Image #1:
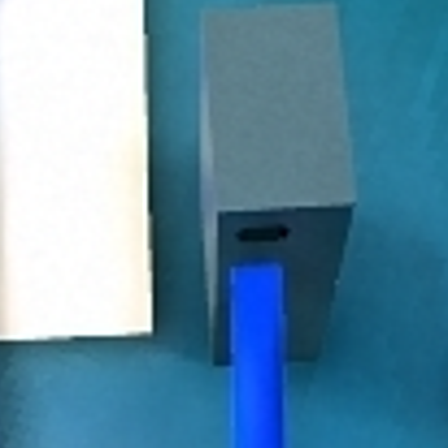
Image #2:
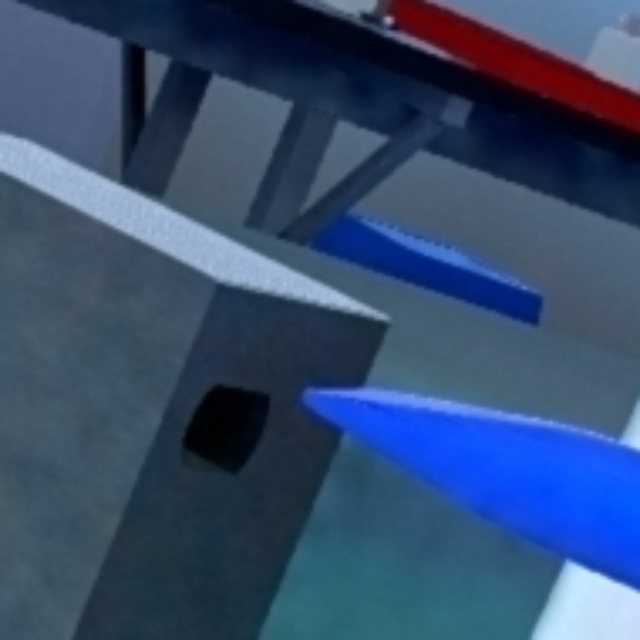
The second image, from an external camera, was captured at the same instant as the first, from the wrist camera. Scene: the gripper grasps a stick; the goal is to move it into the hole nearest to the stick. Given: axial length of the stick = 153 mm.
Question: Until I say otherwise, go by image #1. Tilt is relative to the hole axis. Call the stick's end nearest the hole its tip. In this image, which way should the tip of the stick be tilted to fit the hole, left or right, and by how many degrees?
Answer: Left, 3 degrees
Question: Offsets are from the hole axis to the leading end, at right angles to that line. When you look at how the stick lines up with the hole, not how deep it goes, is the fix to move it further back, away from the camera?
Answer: Yes
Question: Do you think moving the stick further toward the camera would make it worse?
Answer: Yes
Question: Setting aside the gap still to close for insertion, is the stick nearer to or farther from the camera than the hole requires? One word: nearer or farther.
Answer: nearer
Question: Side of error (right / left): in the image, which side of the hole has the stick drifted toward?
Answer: Left
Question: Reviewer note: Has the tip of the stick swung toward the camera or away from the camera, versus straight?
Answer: The tip has swung 5° away from the camera.
